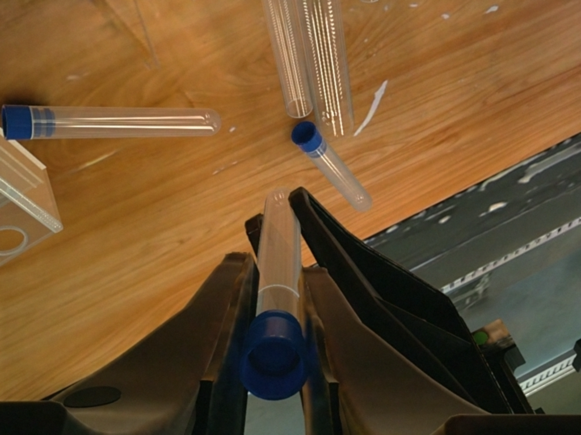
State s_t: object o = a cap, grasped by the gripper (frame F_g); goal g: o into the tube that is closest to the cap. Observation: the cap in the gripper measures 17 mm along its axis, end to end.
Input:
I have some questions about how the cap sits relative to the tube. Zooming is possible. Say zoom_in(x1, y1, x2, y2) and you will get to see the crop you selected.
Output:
zoom_in(190, 230, 350, 390)
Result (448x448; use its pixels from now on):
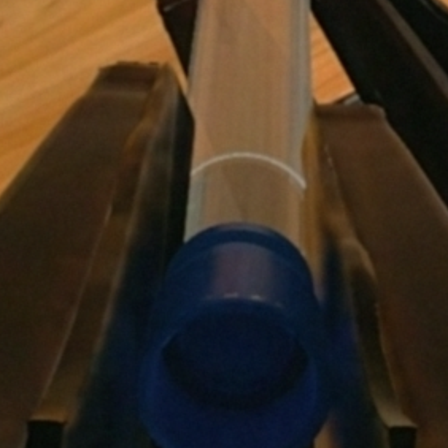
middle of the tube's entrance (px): (242, 220)
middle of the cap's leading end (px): (239, 282)
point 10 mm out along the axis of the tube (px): (239, 283)
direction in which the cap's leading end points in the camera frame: [0.00, -0.25, 0.97]
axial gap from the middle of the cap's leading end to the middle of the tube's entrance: 13 mm
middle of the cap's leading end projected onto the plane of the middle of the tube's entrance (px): (243, 202)
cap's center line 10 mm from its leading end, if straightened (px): (235, 357)
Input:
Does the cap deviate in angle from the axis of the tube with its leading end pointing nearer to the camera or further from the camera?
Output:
further
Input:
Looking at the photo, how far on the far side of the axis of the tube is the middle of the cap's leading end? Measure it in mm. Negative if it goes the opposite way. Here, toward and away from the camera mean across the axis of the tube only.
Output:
-2
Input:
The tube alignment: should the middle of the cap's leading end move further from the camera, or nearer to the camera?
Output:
further
